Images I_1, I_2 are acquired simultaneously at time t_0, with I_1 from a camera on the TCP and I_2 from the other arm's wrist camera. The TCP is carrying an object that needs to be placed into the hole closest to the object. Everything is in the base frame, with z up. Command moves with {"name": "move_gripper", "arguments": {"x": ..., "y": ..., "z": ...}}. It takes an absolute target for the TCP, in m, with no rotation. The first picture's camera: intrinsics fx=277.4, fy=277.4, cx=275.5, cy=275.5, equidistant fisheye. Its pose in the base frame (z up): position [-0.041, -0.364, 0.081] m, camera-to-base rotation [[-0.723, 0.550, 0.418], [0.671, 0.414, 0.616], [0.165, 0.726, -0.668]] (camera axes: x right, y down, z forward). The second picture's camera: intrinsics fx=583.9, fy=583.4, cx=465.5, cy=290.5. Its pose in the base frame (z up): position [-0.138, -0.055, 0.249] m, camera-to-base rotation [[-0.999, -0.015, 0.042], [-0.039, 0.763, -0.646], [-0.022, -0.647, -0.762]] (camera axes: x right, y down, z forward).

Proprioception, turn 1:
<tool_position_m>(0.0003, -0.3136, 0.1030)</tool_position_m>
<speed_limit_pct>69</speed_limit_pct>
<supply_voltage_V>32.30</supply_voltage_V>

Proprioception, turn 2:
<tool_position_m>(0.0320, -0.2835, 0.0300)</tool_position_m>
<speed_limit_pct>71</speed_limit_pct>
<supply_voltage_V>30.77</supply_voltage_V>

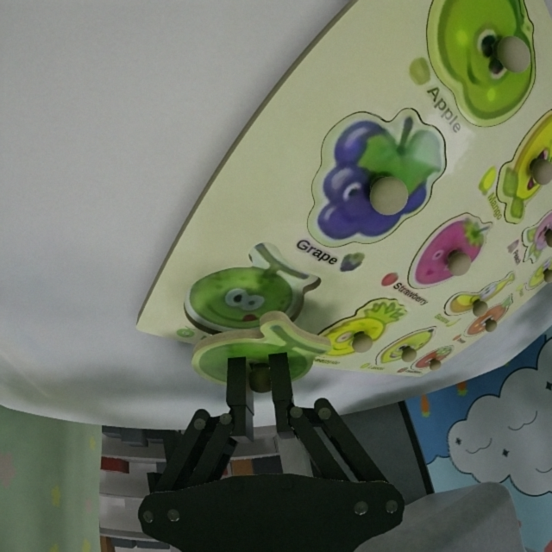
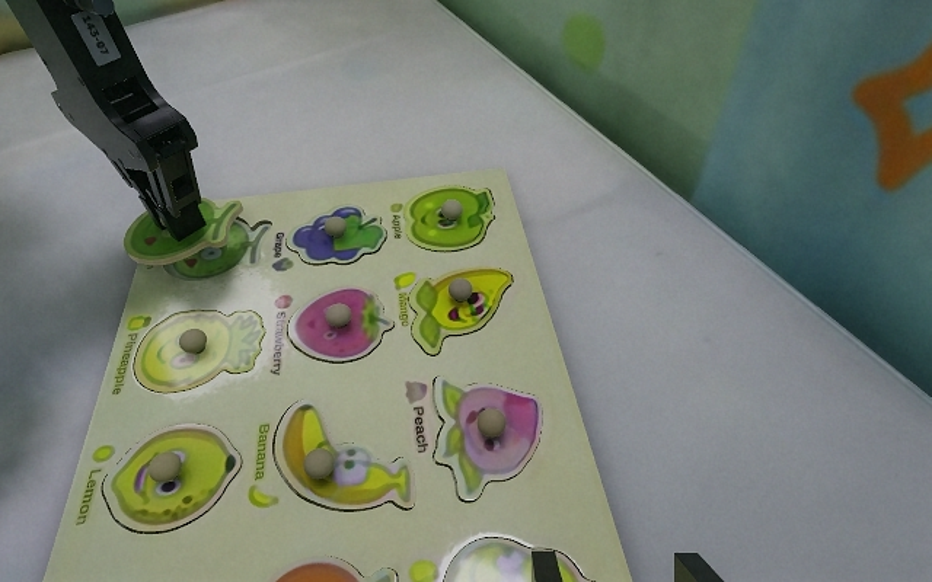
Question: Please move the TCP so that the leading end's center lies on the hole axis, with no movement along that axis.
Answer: {"name": "move_gripper", "arguments": {"x": 0.0241, "y": -0.2923, "z": 0.0300}}
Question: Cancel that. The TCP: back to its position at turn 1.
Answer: {"name": "move_gripper", "arguments": {"x": 0.0003, "y": -0.3136, "z": 0.1030}}
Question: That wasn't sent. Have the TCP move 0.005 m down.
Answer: {"name": "move_gripper", "arguments": {"x": 0.0320, "y": -0.2835, "z": 0.0250}}
